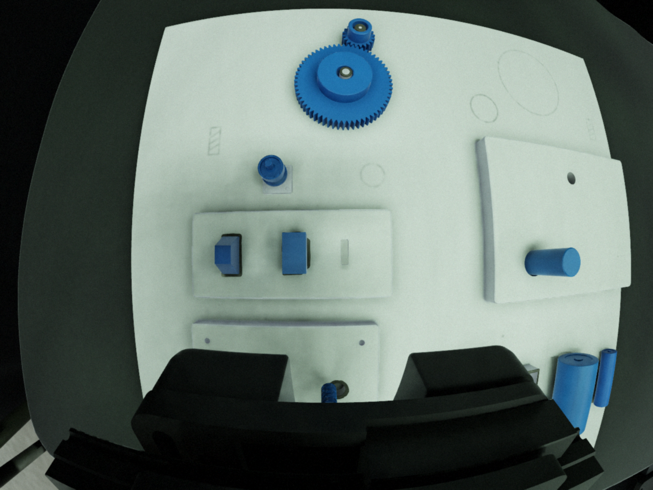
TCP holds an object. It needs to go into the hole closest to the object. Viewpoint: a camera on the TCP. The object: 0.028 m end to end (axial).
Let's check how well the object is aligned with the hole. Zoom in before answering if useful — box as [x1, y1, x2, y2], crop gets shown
[280, 330, 380, 430]
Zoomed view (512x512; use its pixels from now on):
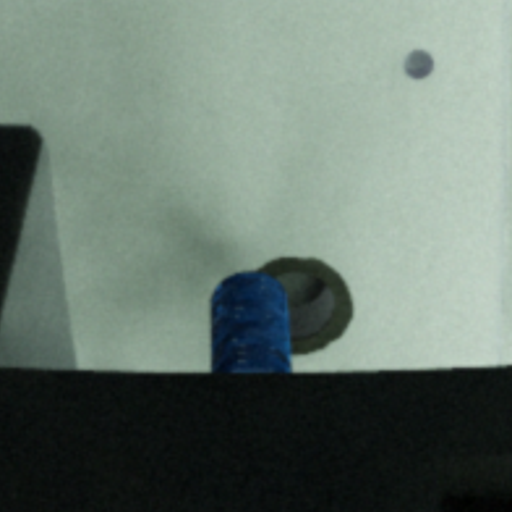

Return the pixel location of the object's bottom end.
x=248, y=298

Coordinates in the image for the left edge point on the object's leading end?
x=210, y=300

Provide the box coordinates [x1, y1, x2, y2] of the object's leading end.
[210, 267, 287, 328]

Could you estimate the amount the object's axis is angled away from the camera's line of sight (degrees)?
36°

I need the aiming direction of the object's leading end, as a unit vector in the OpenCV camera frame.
[0.00, -0.18, 0.98]

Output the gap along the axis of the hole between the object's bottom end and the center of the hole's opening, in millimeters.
8.8 mm

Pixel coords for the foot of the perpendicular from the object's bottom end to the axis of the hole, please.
x=299, y=337

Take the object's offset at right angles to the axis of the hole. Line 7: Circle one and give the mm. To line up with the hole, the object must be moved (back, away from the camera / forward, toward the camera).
Back, away from the camera, 5.4 mm

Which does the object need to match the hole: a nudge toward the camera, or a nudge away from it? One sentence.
It needs a nudge away from the camera.

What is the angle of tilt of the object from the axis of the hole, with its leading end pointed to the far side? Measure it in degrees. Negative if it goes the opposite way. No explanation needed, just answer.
-13

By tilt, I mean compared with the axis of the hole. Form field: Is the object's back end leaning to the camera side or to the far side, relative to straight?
The back end leans 13° to the far side.

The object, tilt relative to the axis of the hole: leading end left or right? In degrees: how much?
Right, 2°
